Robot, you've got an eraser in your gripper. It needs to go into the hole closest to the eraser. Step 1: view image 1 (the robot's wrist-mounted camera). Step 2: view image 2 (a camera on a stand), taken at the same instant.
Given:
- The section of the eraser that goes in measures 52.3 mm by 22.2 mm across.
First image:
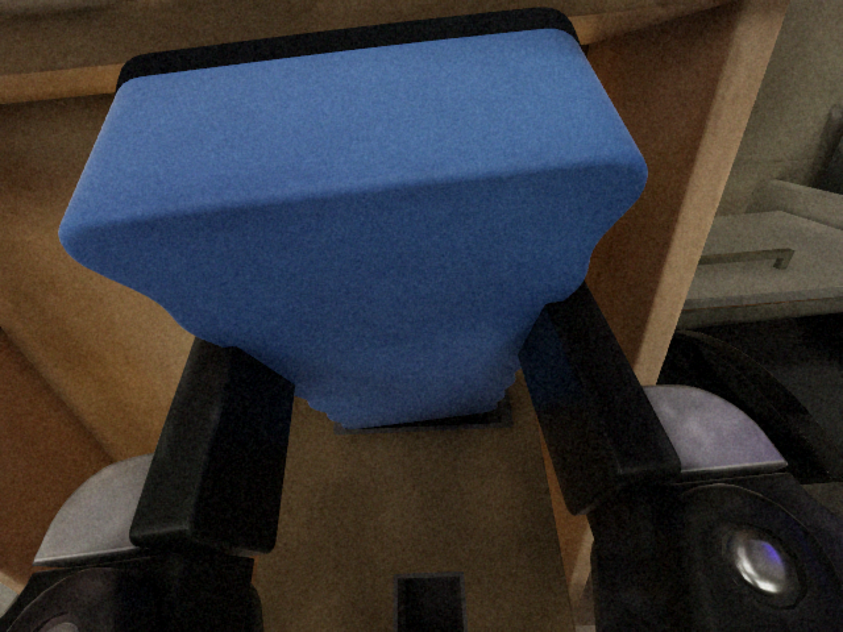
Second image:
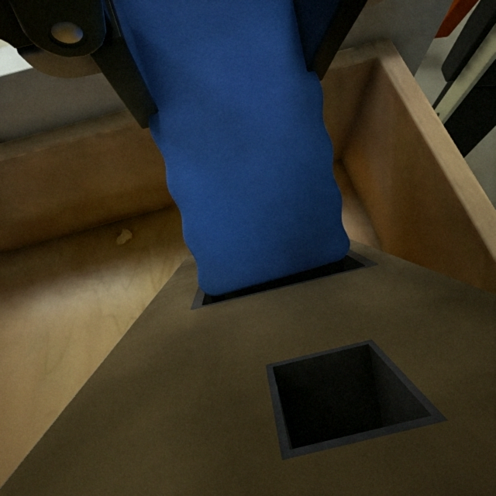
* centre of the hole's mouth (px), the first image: [421, 390]
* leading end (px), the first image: [417, 389]
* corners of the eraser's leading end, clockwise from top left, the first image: [349, 368], [478, 352], [490, 412], [351, 430]
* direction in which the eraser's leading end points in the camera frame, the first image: [0.05, 0.44, 0.90]
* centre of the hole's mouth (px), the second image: [278, 275]
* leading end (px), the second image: [273, 271]
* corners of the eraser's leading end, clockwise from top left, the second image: [208, 280], [324, 247], [349, 260], [208, 301]
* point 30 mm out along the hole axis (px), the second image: [259, 194]
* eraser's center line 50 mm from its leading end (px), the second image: [237, 128]
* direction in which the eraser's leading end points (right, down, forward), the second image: [0.25, 0.94, 0.22]
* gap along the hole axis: 2 mm
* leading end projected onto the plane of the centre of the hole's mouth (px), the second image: [274, 276]
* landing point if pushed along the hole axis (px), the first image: [417, 391]
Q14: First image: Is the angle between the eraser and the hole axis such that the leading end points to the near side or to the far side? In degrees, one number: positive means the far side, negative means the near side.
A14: 2
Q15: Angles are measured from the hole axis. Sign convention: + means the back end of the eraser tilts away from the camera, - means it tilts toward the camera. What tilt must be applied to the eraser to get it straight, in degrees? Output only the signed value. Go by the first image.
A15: +2
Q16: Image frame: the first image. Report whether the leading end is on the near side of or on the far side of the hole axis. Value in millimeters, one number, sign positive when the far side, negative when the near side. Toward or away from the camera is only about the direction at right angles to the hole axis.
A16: 0
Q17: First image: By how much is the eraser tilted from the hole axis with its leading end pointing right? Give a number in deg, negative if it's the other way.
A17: 1
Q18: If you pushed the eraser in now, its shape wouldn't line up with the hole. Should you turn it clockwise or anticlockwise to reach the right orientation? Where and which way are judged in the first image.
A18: Turn it clockwise.
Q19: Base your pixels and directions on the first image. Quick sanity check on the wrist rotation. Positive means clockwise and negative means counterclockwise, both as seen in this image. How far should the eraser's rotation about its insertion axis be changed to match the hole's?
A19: 4°
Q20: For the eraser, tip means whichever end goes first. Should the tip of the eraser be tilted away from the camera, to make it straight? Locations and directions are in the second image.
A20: No
